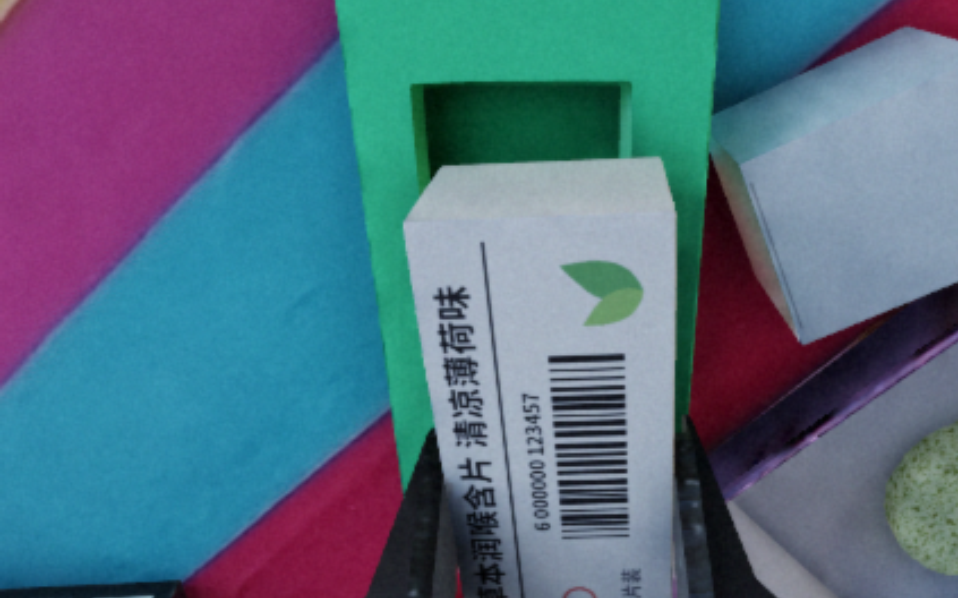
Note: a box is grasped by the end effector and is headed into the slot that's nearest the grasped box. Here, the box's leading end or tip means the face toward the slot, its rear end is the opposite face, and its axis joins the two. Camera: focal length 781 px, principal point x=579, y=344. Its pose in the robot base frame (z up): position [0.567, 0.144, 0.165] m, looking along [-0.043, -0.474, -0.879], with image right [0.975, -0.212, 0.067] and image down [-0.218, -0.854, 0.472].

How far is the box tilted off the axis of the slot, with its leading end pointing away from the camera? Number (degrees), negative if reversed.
0
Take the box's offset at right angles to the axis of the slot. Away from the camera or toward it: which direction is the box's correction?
Toward the camera.
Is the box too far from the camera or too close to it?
Too far from the camera, by 9.6 mm.
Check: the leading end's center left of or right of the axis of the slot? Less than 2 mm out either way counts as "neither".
Right
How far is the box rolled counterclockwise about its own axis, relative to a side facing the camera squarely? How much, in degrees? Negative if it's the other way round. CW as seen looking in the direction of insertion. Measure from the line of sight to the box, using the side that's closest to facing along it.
8
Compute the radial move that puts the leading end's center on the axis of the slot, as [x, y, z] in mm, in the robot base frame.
[-3.6, 10.4, 0.0]
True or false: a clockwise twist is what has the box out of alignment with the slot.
False
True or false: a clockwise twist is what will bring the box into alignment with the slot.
True
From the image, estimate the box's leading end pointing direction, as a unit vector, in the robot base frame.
[0.09, -0.02, -1.00]
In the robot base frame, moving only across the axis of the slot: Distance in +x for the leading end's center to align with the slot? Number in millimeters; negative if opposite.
-3.6
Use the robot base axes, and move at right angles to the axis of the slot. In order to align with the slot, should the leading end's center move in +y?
Yes
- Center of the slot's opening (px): x=529, y=302
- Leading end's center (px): x=564, y=371
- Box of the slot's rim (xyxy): [407, 79, 633, 476]
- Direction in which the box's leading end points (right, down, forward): [0.03, -0.47, 0.88]
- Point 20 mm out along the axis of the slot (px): x=530, y=357
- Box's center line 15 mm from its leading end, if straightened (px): x=569, y=420
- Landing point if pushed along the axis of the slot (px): x=562, y=348
